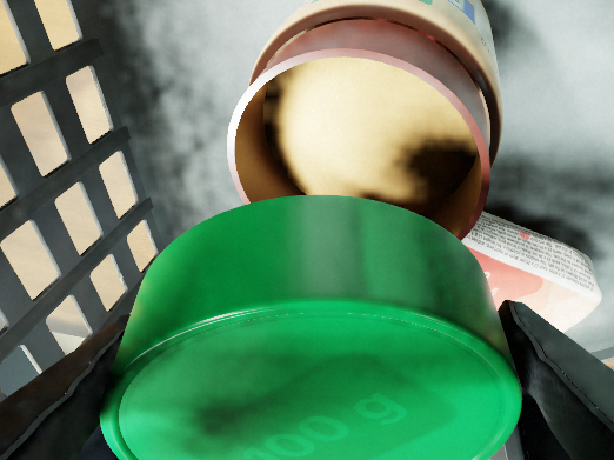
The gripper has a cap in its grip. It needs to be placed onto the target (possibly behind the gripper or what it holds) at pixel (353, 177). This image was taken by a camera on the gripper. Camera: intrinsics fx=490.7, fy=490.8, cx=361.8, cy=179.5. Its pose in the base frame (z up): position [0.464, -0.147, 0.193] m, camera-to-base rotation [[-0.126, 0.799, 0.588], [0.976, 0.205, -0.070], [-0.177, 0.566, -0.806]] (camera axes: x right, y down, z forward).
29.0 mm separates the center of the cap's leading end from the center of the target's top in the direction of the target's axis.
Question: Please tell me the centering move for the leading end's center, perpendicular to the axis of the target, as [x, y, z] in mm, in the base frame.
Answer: [-16.3, -0.7, 0.0]
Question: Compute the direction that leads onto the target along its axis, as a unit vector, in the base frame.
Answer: [0.00, 0.00, -1.00]
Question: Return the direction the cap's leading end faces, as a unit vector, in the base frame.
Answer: [0.00, -0.24, -0.97]
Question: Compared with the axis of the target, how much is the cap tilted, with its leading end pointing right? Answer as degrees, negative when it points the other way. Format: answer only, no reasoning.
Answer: -14
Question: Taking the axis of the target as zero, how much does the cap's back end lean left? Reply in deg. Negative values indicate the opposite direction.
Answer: -14
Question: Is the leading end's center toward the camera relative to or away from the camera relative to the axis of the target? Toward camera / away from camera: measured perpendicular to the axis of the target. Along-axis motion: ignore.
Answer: away
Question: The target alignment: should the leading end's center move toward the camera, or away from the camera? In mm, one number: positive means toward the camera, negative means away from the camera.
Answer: 16.1
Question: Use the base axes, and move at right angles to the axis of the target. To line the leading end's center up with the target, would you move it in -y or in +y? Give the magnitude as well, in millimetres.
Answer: 0.7 mm -y
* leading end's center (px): [319, 328]
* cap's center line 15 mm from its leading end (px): [318, 403]
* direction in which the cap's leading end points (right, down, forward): [-0.07, -0.60, 0.80]
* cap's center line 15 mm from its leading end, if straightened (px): [297, 400]
